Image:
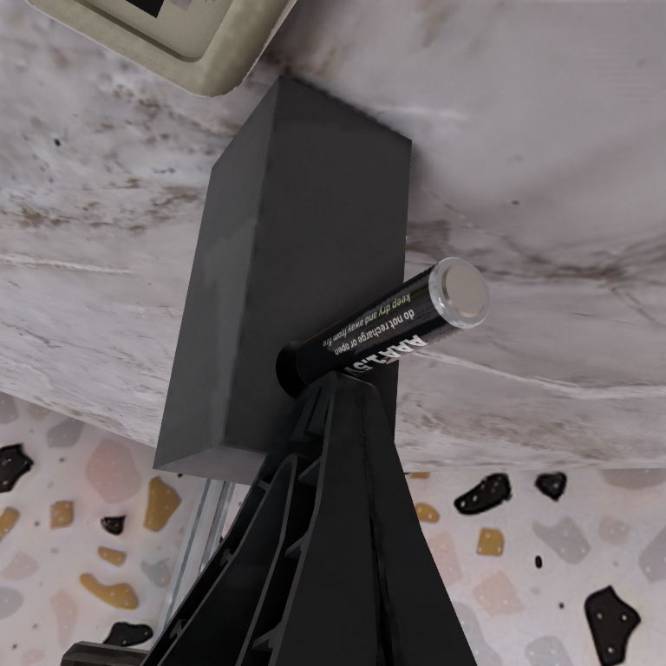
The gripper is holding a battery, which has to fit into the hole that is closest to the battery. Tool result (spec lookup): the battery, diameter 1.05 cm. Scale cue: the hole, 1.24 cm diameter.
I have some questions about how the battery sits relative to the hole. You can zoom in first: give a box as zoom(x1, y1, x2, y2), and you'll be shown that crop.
zoom(260, 240, 470, 450)
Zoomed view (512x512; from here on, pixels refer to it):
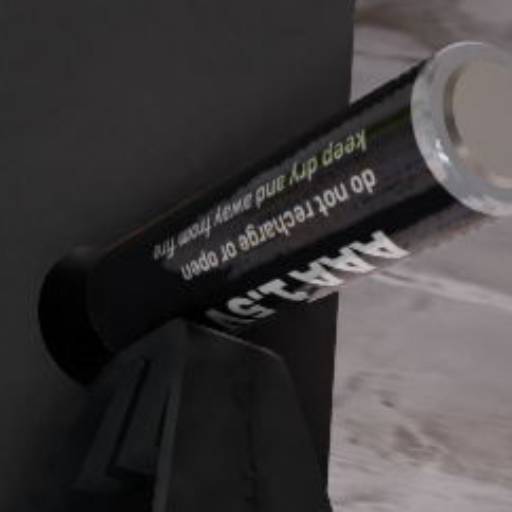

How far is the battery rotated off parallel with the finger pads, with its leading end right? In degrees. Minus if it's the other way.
-1

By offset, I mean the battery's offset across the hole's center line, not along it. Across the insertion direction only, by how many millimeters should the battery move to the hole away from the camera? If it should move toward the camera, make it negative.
-1.6 mm

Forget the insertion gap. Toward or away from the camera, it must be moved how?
Toward the camera

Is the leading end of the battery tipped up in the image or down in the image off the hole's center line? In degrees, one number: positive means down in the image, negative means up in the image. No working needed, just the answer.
1
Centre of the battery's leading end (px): x=133, y=307
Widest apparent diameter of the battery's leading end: 122 px
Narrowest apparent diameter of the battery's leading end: 103 px
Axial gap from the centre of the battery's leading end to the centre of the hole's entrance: 1.8 mm
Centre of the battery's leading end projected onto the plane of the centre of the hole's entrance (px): x=122, y=312
